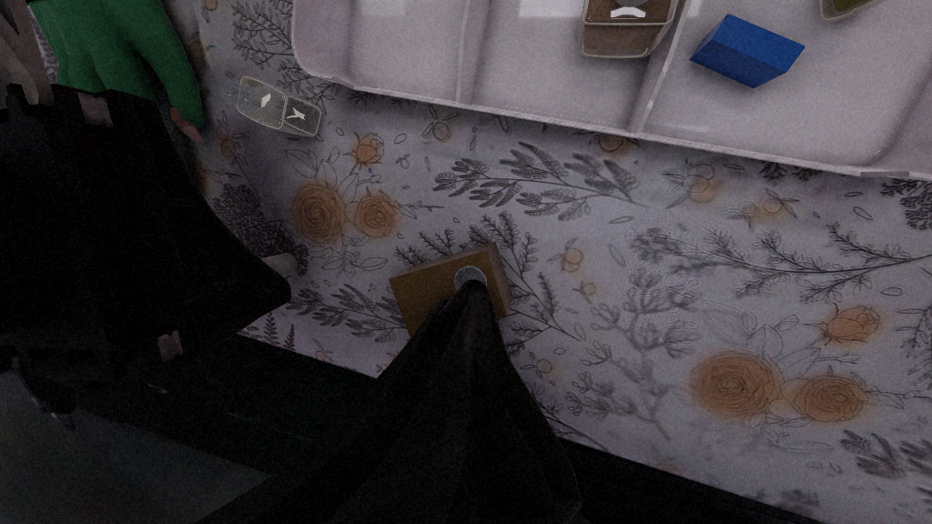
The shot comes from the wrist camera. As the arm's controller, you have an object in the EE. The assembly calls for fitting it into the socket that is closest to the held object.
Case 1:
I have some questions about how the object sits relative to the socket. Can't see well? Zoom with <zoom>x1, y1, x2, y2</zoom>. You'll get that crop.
<zoom>410, 250, 510, 350</zoom>
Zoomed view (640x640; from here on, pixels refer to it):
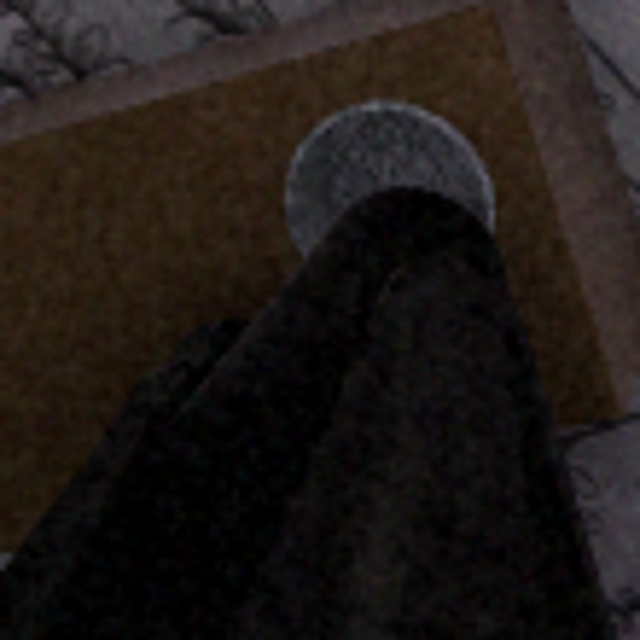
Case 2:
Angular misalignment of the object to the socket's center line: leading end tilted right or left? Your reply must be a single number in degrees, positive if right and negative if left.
3
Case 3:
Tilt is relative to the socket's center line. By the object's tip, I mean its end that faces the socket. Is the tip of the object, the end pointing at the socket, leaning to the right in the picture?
Yes
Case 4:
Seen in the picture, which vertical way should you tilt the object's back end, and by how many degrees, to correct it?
Up, 6°
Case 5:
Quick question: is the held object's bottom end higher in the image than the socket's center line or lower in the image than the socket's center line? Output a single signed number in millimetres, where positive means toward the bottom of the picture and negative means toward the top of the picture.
5.2
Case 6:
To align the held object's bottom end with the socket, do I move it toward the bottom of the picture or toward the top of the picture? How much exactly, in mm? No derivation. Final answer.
5.2 mm up
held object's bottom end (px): [415, 274]
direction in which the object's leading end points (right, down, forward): [0.30, -0.31, 0.90]
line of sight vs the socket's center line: 21°
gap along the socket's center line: 0.9 mm
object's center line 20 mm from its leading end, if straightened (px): [352, 364]
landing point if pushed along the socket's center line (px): [417, 271]
